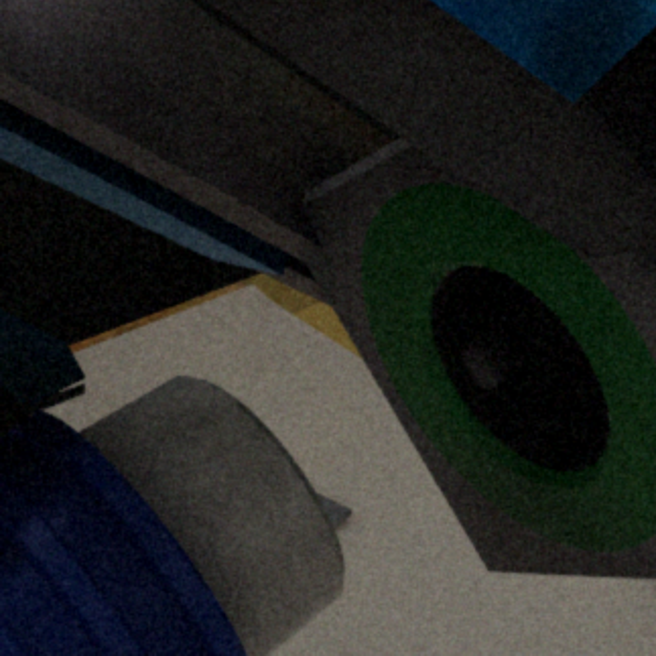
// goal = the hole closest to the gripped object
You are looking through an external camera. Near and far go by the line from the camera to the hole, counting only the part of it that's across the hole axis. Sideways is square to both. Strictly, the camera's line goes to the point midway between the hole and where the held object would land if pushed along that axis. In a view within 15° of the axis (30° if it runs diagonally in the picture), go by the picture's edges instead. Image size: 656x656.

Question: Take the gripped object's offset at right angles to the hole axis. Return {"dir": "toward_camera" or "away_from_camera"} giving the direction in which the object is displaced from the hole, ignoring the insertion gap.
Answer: {"dir": "away_from_camera"}
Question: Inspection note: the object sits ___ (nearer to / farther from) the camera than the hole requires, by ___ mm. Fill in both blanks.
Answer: Farther from, 3.5 mm
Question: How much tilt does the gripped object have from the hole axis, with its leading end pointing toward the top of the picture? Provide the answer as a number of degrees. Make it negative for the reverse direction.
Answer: -1
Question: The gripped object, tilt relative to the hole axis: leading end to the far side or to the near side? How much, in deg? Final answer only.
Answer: 1 degree to the near side
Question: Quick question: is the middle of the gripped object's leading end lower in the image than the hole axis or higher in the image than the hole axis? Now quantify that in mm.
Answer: 7.6 mm higher
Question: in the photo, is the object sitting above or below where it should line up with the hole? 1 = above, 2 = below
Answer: 1
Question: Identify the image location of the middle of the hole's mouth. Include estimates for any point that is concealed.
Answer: (507, 377)
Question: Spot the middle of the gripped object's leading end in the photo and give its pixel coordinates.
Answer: (258, 488)
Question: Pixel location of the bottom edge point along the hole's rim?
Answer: (583, 477)
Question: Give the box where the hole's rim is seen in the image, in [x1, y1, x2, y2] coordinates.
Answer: [418, 265, 607, 481]
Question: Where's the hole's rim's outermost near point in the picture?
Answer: (569, 334)
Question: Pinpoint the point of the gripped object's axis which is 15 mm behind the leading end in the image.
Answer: (139, 570)
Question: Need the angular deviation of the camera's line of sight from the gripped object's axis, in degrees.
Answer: 73
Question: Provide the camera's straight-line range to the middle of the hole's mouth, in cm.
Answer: 14.1 cm
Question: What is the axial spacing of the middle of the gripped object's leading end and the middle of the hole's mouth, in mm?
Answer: 34.1
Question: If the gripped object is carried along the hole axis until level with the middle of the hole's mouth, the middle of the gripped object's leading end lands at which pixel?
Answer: (463, 341)
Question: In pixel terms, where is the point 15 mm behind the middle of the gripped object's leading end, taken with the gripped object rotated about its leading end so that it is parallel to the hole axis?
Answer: (141, 572)
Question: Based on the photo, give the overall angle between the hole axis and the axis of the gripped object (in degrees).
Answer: 1
